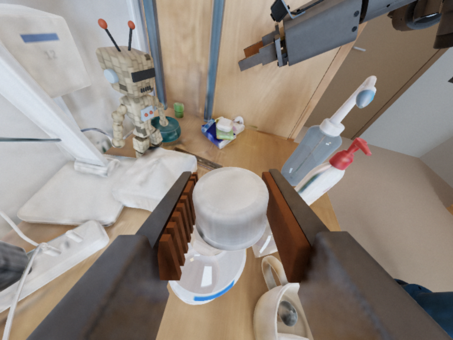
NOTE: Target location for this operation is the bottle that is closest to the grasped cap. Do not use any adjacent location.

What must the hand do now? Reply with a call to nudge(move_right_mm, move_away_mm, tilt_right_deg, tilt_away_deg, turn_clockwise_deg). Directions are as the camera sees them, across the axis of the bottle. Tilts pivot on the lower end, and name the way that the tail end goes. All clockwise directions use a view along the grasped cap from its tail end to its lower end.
nudge(-6.3, 0.5, 15, -6, 0)
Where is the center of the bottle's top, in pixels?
(212, 225)
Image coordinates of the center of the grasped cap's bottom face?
(230, 215)
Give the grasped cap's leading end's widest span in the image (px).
71 px
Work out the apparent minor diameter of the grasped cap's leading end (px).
61 px
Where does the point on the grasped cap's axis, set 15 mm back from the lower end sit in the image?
(230, 191)
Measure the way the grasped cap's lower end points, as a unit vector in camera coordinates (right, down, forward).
[0.02, 0.80, 0.61]
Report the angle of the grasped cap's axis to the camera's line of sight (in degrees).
35.5 deg
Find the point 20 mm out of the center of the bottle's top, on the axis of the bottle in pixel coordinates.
(218, 206)
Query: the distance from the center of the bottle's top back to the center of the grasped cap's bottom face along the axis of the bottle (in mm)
18.0 mm
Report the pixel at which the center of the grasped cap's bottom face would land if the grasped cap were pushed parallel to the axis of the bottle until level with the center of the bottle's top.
(223, 230)
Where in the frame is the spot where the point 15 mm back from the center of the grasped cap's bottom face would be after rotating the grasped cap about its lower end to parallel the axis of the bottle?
(239, 197)
